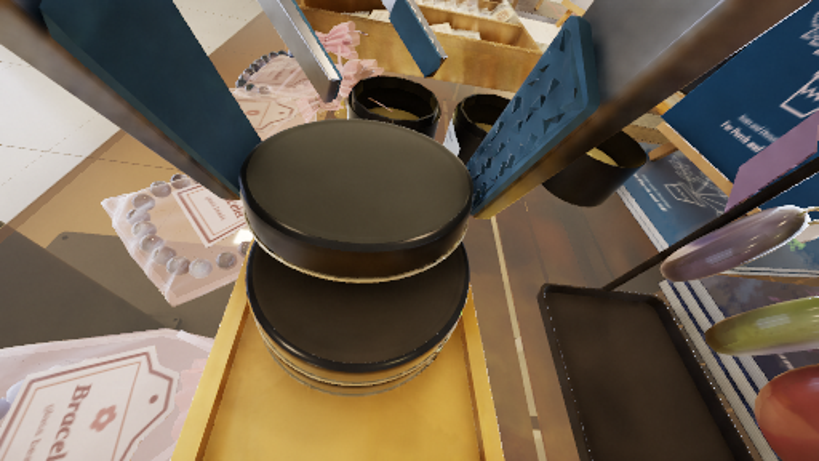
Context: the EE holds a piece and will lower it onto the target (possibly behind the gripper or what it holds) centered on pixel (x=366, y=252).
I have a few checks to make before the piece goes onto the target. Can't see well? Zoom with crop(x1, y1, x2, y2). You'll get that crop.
crop(160, 21, 600, 461)
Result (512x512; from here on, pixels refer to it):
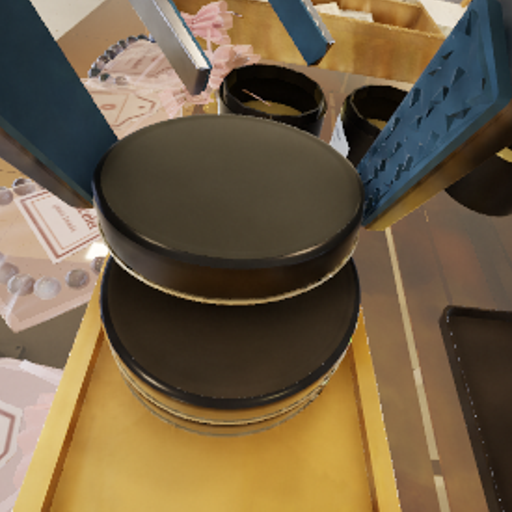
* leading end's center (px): (238, 201)
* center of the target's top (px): (240, 269)
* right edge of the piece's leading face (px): (356, 210)
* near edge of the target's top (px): (232, 410)
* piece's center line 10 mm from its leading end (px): (239, 169)
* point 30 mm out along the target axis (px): (246, 181)
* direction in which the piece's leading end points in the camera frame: [-0.14, 0.71, 0.69]
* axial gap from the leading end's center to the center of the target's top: 7.0 mm
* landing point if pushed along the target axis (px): (237, 218)
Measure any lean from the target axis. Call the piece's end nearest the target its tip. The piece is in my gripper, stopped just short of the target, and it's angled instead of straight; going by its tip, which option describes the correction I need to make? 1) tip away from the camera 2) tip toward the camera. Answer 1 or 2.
1
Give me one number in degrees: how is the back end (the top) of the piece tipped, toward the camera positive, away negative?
-8°
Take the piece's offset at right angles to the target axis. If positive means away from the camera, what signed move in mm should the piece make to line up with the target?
-17.3 mm
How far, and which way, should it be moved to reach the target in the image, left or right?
1.6 mm right
